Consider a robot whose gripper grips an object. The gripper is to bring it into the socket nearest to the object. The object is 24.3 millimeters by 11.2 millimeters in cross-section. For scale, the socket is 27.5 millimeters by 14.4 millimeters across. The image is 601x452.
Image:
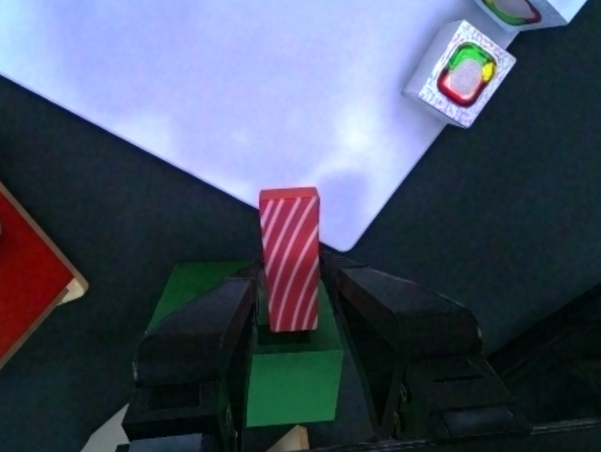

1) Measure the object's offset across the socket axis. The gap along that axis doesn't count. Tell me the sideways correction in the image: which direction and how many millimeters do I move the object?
Left, 5.1 mm
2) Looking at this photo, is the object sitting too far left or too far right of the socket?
It's sitting too far right.
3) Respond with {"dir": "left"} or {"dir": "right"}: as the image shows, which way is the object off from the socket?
{"dir": "right"}
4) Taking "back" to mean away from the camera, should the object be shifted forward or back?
forward
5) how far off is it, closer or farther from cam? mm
farther, 3.5 mm
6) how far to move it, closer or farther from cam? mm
closer, 3.5 mm
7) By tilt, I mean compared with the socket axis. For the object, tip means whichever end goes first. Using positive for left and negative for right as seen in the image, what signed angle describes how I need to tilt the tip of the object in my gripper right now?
3°
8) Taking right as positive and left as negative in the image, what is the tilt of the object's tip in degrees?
3°
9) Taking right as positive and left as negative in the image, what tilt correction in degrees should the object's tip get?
-3°
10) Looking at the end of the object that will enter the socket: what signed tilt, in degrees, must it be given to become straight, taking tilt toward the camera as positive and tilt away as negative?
3°
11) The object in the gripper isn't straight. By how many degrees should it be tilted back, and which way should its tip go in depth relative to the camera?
3°, tip toward the camera
